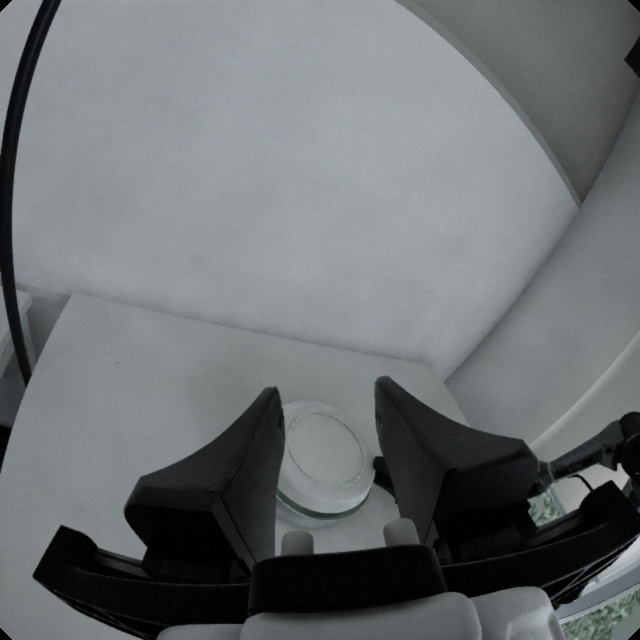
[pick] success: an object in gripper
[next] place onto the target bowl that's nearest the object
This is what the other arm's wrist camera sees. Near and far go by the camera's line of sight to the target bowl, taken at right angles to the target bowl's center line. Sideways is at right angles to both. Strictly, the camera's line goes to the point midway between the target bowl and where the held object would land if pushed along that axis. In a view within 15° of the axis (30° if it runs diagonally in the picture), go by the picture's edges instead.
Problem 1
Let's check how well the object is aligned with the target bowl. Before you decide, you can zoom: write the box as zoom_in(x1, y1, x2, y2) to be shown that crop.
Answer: zoom_in(190, 380, 420, 610)
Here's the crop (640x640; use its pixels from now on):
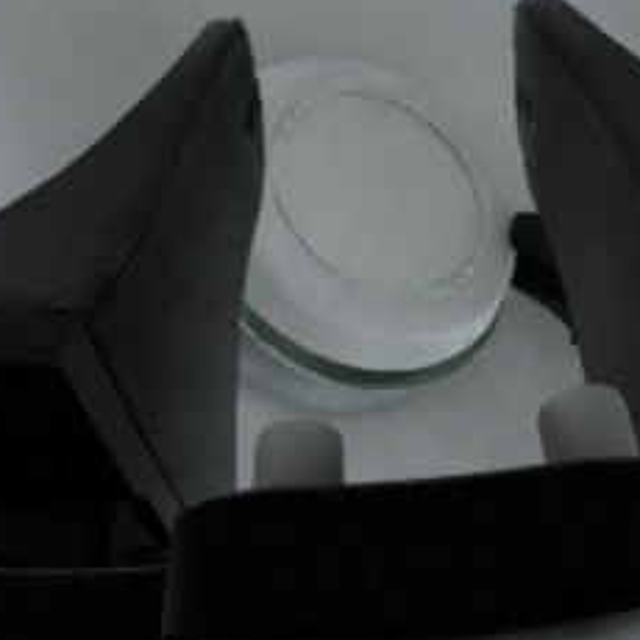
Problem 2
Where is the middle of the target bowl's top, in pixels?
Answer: (362, 230)
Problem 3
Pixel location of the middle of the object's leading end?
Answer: (362, 206)
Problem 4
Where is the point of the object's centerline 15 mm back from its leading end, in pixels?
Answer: (376, 193)
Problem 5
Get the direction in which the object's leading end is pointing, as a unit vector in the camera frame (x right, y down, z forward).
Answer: [-0.47, 0.74, 0.49]
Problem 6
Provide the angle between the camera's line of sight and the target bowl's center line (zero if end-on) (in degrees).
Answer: 39 degrees
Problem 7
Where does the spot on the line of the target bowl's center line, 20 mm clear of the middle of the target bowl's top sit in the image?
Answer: (380, 214)
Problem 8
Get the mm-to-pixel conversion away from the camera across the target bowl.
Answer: 1.4
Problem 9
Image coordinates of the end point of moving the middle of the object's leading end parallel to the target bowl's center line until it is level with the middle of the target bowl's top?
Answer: (348, 220)
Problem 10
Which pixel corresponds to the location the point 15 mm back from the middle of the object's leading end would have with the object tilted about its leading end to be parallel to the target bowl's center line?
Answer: (375, 193)
